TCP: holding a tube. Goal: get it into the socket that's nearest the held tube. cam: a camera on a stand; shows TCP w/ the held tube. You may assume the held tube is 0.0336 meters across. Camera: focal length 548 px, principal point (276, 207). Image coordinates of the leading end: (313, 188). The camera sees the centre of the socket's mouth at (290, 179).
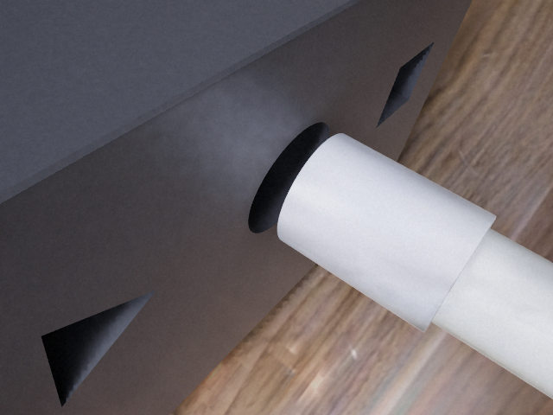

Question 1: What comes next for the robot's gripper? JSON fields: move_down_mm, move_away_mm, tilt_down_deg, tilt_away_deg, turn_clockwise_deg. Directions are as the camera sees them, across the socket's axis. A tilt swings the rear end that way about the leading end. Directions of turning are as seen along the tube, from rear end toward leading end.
{"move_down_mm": 1.5, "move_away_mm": -2.0, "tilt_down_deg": 3, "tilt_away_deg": 2, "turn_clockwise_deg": 0}
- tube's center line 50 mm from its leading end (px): (482, 288)
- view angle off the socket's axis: 72°
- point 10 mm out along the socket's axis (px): (319, 199)
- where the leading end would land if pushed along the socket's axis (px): (295, 176)
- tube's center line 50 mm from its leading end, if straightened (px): (475, 297)
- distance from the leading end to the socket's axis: 3 mm
